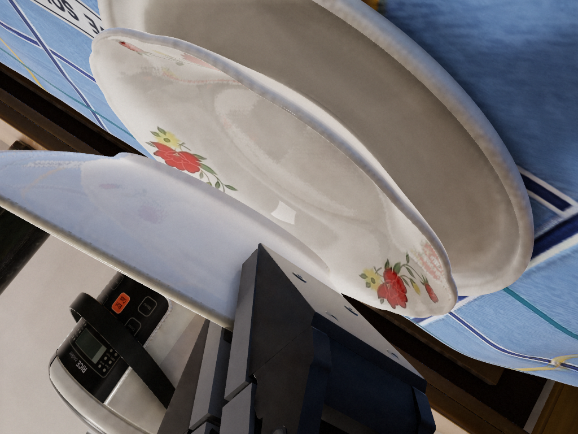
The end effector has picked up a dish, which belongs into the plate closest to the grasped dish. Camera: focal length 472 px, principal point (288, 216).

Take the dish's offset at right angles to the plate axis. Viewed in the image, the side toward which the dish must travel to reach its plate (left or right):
Right

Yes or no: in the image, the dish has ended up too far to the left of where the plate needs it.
Yes

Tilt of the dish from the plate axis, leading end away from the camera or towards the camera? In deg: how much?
Towards, 1°

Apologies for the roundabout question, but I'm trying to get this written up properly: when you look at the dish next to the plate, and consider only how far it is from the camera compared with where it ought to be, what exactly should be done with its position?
Move it farther from the camera

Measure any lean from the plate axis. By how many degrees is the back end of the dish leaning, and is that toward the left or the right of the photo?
7°, toward the right.

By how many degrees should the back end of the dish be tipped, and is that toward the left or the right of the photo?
7°, toward the left.

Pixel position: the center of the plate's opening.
(261, 200)

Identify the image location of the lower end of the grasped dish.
(224, 221)

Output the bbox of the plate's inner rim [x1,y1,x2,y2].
[93, 40, 446, 314]

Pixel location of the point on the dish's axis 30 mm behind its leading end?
(185, 288)

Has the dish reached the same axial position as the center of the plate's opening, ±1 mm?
No

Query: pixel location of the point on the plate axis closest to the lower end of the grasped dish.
(234, 237)

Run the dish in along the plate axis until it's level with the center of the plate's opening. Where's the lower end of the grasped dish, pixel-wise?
(253, 182)

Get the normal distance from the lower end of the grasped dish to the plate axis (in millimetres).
17 mm
